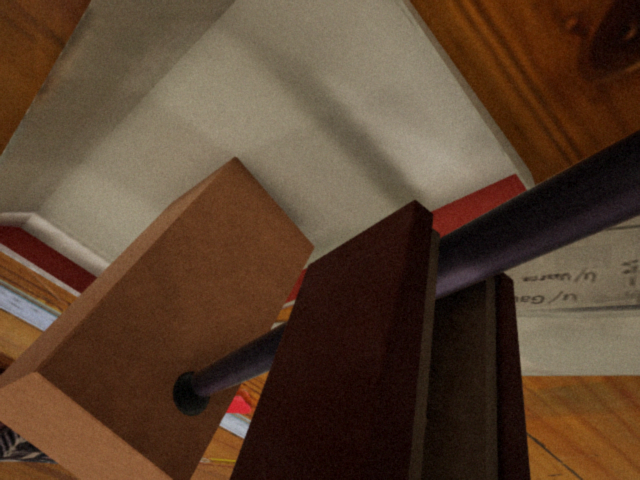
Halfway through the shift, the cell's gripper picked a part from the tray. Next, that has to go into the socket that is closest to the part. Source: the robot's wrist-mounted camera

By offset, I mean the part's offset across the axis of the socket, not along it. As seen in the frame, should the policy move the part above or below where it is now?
Below
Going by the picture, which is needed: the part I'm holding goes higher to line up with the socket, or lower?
lower
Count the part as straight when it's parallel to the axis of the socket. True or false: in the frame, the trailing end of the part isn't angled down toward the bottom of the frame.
True
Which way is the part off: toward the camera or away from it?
Away from the camera, 1.1 mm.
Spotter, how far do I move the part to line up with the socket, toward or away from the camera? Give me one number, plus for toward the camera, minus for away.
+1.1 mm
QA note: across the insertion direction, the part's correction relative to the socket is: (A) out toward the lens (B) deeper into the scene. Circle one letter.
A
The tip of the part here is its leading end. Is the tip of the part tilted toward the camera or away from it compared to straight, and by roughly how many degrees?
Away from the camera, 7°
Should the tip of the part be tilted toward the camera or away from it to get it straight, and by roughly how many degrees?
Toward the camera, 7°
